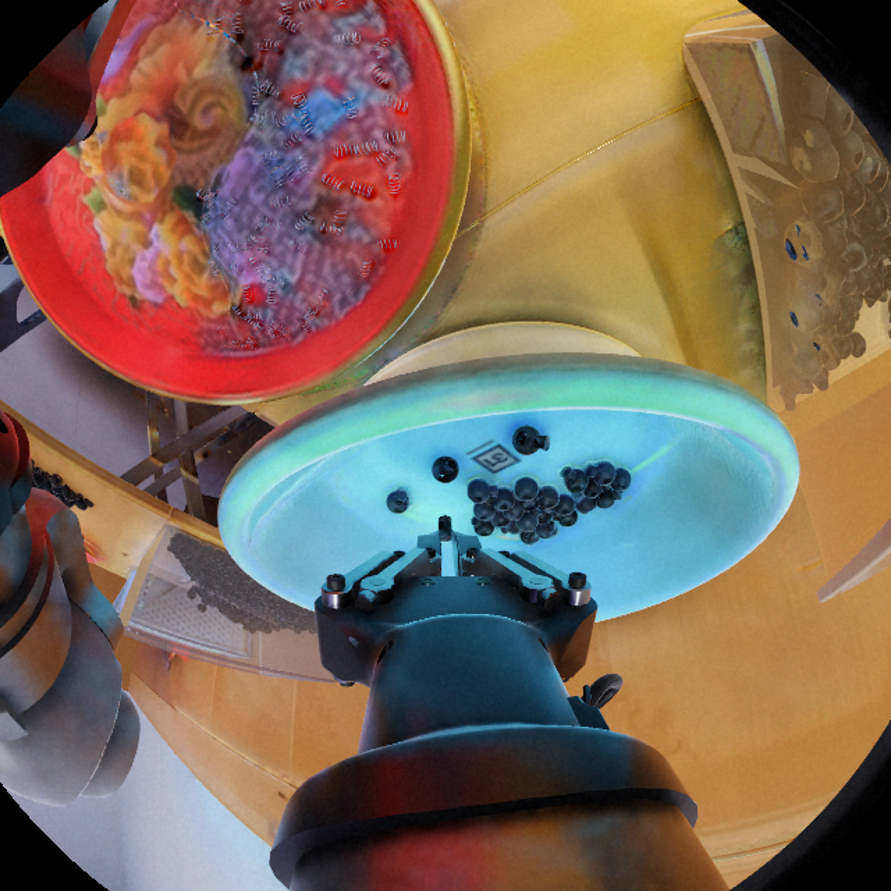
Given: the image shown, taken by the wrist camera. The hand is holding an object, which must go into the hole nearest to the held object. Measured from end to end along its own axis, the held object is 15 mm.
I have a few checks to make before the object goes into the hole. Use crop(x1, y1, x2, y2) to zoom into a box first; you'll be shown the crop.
crop(380, 450, 520, 590)
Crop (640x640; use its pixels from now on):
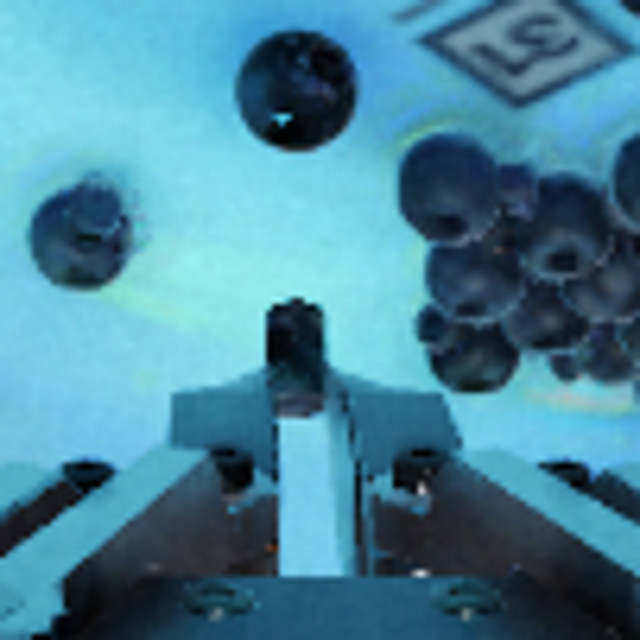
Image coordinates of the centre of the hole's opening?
(297, 131)
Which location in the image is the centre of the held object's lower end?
(295, 300)
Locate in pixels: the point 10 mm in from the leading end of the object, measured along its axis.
(296, 368)
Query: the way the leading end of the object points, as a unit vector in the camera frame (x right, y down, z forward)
[-0.02, -0.80, 0.60]
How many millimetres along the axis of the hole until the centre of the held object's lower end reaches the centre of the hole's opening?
26.0 mm
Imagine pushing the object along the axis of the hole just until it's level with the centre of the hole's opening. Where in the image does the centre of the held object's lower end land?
(295, 137)
